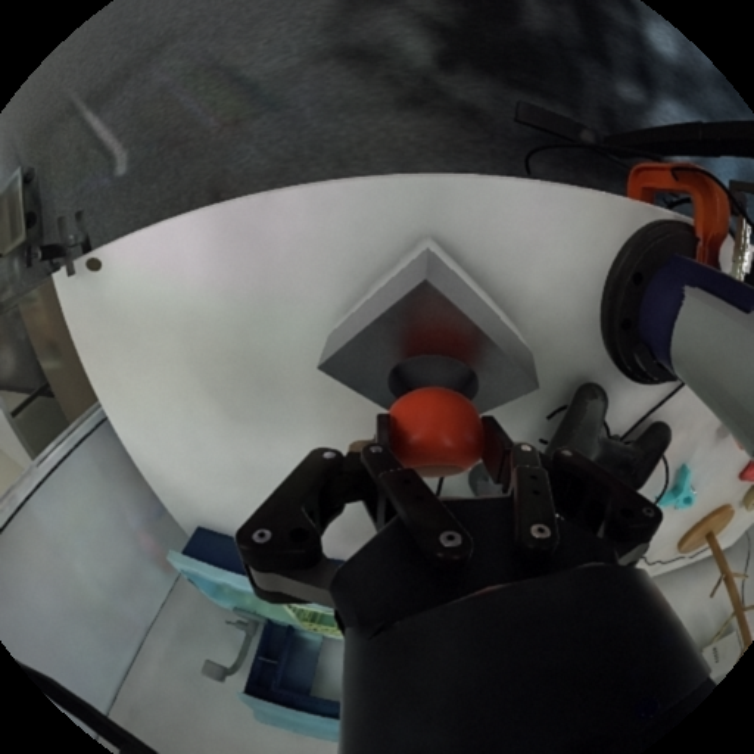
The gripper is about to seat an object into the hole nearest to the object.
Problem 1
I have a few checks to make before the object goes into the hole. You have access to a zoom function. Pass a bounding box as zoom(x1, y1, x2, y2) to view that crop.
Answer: zoom(320, 300, 510, 490)
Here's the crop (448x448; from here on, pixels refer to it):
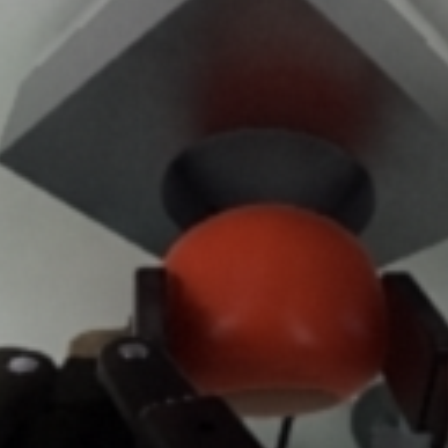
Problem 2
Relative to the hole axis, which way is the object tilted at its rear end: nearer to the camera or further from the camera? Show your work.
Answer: Leading end at (263, 232)
30 mm back along its center line: (268, 347)
If it were straight, that would be at (254, 339)
The difference has a component of 8.6 px further from the camera
At about 1.93 px/mm, that's 8.6 / 1.93 = 4.5 mm
Its rear end leans asin(4.5 / 30) = 9° that way, so its leading end points nearer to the camera
Final answer: further
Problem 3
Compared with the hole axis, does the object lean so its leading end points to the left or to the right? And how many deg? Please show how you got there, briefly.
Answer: Leading end at (263, 232)
30 mm back along its center line: (268, 347)
If it were straight, that would be at (254, 339)
The difference has a component of 14.0 px to the right
At about 4.32 px/mm, that's 14.0 / 4.32 = 3.2 mm
Its rear end leans asin(3.2 / 30) = 6° that way, so its leading end points to the left
Final answer: left, 6 degrees
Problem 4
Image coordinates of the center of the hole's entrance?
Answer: (268, 202)
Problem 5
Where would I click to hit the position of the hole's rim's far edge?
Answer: (263, 261)
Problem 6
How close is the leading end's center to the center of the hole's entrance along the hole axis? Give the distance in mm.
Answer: 9.5 mm
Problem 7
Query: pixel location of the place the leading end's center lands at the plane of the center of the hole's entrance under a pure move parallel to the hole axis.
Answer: (265, 202)
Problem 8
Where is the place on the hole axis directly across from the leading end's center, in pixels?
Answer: (266, 232)
